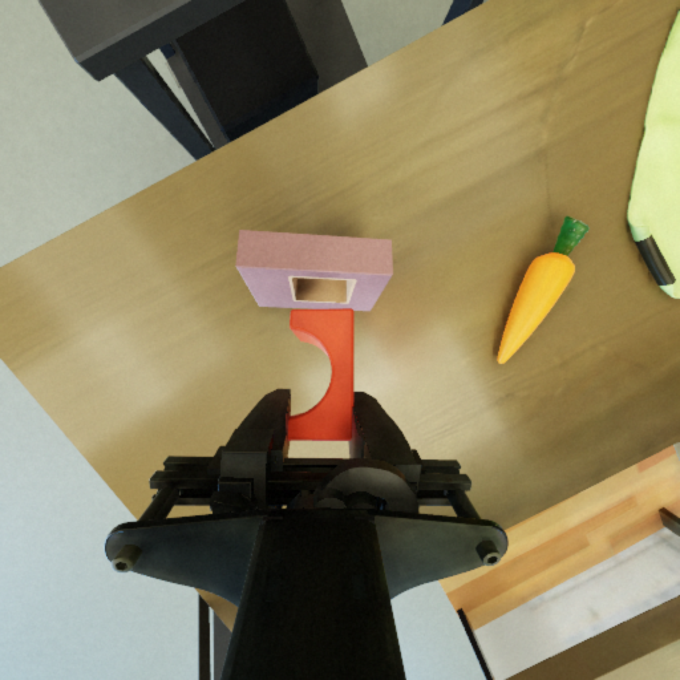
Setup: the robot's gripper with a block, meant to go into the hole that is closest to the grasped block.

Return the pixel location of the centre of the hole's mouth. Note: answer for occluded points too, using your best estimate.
(322, 291)

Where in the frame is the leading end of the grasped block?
(324, 317)

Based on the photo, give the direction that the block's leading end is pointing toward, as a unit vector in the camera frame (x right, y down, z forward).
[0.00, -0.98, 0.21]

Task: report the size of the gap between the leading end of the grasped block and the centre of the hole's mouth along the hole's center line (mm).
23.6

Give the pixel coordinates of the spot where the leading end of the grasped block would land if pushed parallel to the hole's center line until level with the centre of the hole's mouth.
(325, 275)

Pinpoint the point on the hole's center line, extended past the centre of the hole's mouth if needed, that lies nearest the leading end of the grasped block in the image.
(320, 328)

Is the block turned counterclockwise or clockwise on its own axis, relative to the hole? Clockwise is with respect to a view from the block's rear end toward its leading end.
Counterclockwise

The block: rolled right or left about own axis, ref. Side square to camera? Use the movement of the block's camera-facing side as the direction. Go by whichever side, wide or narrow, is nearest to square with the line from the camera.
Left

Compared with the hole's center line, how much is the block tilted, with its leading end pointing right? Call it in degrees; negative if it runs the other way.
-0.9

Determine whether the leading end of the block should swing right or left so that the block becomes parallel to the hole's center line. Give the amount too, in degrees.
0.9 deg right

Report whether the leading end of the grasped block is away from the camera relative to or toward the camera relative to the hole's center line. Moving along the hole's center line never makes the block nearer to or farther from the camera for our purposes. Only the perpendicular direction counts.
Toward

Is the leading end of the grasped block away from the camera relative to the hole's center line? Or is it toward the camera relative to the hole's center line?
Toward

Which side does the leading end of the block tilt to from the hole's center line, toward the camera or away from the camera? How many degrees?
0.9 deg toward

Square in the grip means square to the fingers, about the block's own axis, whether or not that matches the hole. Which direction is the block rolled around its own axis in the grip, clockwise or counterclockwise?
Counterclockwise

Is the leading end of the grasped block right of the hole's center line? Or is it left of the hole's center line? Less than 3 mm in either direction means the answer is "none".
none

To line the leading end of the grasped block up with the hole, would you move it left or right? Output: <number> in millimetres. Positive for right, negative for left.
-1.8
